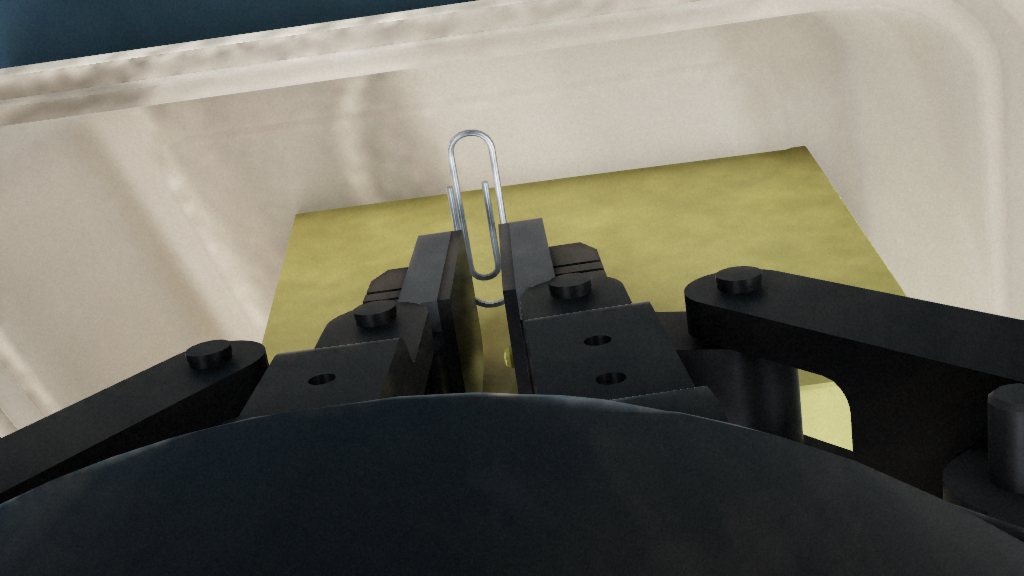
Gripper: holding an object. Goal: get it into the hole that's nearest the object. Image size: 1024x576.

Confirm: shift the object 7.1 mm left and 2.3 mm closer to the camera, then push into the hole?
No. That move goes the wrong way. Move the object 7.1 mm right and 2.3 mm closer to the camera. Then slide it straight in.
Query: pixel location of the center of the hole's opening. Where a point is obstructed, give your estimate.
[546, 351]
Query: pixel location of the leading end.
[494, 307]
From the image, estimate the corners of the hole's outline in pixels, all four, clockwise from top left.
[503, 346], [586, 335], [590, 357], [504, 368]
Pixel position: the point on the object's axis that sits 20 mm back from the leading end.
[475, 192]
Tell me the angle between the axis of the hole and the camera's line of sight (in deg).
56
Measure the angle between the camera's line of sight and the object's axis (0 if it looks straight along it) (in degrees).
58
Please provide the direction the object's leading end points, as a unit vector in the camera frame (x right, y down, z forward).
[0.13, 0.85, 0.52]
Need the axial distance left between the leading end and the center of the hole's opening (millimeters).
8.2
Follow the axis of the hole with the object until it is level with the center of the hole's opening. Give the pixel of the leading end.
[500, 350]
